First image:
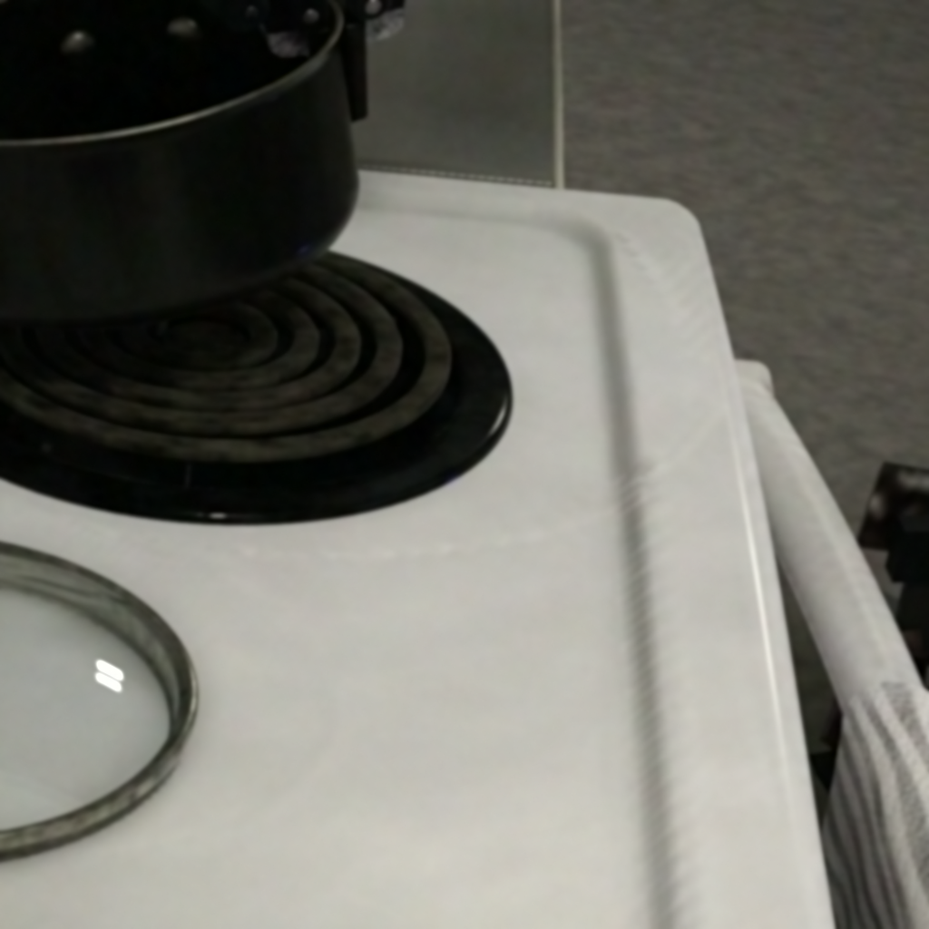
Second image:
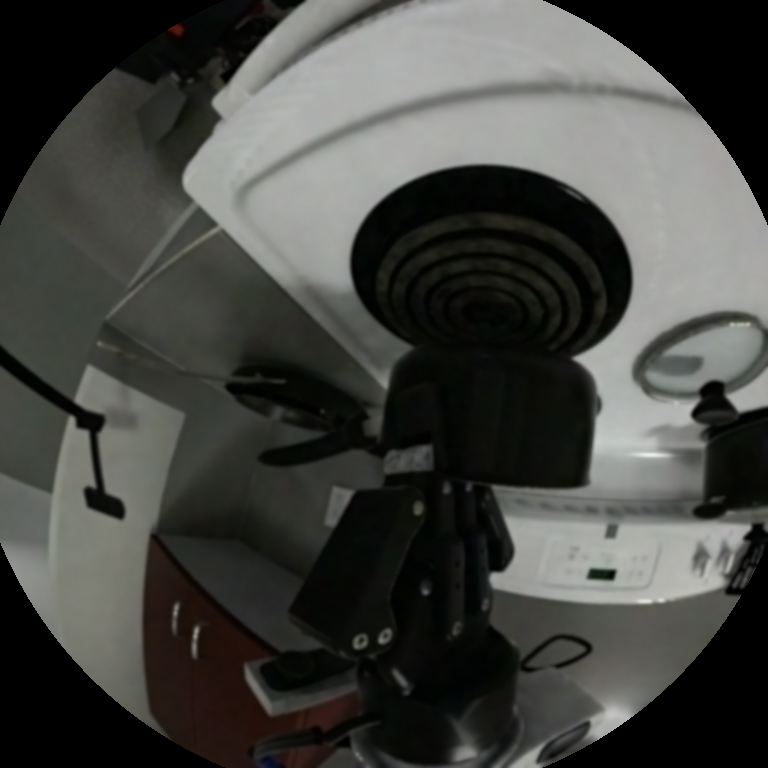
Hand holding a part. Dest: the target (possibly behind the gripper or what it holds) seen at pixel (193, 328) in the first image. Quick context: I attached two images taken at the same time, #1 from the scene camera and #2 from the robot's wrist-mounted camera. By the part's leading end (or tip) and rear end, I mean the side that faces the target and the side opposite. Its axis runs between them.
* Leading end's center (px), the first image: [143, 246]
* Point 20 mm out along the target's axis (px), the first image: [198, 270]
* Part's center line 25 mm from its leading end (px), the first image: [129, 170]
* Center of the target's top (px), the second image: [488, 318]
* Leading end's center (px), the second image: [495, 369]
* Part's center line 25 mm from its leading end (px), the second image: [491, 407]
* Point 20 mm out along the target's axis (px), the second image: [486, 344]
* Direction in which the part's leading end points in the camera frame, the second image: [0.16, -0.98, 0.13]
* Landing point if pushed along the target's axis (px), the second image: [497, 333]
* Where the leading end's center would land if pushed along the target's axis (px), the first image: [137, 330]
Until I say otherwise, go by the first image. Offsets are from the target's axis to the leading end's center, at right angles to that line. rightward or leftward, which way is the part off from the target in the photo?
leftward
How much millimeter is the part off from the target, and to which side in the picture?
17.1 mm to the left
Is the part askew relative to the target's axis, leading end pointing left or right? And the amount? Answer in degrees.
13° right
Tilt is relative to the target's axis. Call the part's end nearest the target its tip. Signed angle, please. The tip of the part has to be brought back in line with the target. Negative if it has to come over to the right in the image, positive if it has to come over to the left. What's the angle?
13°
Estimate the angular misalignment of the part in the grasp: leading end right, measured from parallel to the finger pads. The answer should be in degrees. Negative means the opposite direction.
2
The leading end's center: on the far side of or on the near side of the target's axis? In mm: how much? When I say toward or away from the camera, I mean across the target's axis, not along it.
3.9 mm to the near side
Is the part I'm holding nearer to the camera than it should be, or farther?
It's nearer than it should be.
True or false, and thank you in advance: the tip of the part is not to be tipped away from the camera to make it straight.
False
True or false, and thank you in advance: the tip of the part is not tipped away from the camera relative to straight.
True
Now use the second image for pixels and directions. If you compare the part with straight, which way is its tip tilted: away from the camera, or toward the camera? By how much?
Toward the camera, 13 degrees
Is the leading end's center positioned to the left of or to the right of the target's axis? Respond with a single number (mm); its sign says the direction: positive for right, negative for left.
6.8
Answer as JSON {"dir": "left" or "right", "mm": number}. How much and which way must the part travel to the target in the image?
{"dir": "left", "mm": 6.8}
